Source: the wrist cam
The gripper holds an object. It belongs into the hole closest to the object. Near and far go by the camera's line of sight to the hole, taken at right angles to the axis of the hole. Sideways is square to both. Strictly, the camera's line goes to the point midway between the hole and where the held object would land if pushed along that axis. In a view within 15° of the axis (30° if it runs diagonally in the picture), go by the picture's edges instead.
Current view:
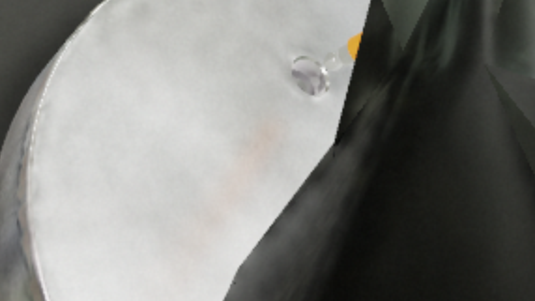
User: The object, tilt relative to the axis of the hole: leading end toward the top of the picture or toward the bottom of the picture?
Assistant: up
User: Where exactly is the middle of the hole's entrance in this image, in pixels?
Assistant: [310, 76]
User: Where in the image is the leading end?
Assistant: [328, 63]
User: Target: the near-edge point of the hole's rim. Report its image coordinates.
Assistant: [299, 85]
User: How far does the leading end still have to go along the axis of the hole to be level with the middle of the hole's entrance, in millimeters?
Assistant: 7.8 mm
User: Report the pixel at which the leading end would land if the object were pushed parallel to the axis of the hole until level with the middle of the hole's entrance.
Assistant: [312, 77]
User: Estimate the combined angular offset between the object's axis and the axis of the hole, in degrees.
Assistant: 12°
